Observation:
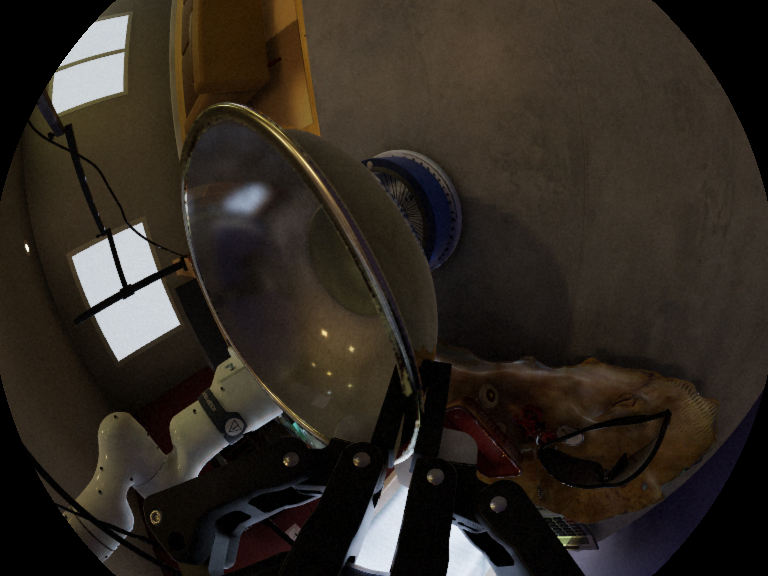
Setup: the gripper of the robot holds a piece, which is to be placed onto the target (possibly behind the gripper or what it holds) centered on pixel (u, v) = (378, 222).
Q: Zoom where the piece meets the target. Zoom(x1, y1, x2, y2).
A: zoom(190, 100, 510, 420)
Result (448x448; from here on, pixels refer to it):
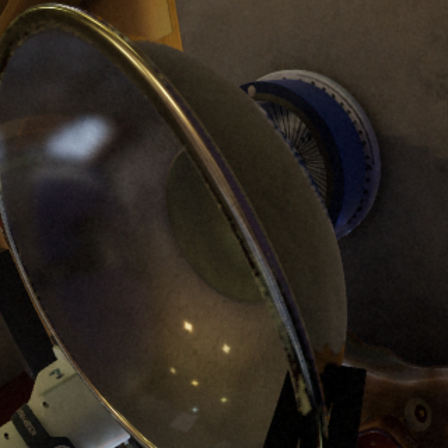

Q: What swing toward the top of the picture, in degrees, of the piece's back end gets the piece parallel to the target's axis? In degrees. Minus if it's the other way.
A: 1

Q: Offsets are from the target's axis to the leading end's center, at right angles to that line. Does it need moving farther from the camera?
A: No.

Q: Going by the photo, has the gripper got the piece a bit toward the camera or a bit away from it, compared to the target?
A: A bit away from the camera, 6 mm.

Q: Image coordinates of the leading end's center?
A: (222, 226)

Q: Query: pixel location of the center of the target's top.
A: (263, 172)

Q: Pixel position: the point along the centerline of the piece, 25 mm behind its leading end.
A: (183, 248)

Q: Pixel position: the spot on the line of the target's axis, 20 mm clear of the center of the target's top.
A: (237, 182)

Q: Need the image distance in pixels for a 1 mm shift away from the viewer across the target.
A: 1.4

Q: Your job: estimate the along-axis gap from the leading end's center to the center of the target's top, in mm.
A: 35

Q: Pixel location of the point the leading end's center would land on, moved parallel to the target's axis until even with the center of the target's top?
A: (268, 203)
